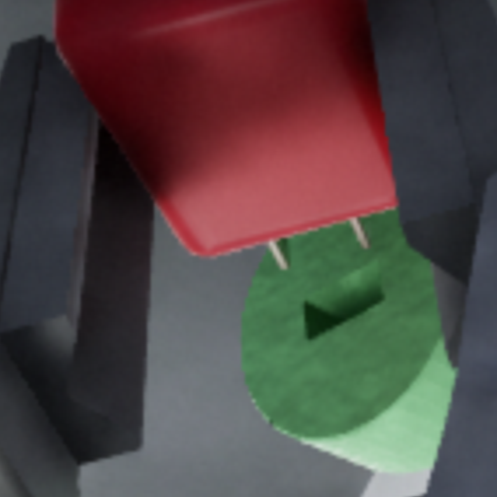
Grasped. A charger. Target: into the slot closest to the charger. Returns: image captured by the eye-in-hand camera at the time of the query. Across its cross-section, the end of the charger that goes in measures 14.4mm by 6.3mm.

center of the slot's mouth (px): [342, 300]
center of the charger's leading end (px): [325, 243]
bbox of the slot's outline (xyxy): [302, 258, 384, 342]
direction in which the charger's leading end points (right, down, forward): [0.29, 0.57, 0.77]
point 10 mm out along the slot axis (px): [299, 279]
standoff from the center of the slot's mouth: 11.2 mm
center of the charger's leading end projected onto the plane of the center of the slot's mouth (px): [373, 269]
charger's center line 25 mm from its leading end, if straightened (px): [206, 179]
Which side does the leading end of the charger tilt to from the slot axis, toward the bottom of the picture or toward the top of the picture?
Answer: down
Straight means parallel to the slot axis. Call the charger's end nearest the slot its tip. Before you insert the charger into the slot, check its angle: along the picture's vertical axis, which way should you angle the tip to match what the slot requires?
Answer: Up
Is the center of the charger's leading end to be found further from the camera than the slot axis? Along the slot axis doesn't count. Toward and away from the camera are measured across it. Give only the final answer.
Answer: no
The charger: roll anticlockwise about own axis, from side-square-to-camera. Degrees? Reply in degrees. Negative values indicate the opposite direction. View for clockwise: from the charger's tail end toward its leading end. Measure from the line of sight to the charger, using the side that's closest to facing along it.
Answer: -16
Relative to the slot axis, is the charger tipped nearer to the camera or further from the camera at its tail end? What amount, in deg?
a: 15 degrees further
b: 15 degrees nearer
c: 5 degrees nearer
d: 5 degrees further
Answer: b
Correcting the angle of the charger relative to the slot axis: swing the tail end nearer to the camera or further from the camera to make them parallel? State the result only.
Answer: further
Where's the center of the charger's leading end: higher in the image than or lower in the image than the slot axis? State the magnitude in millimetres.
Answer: 6.5 mm higher
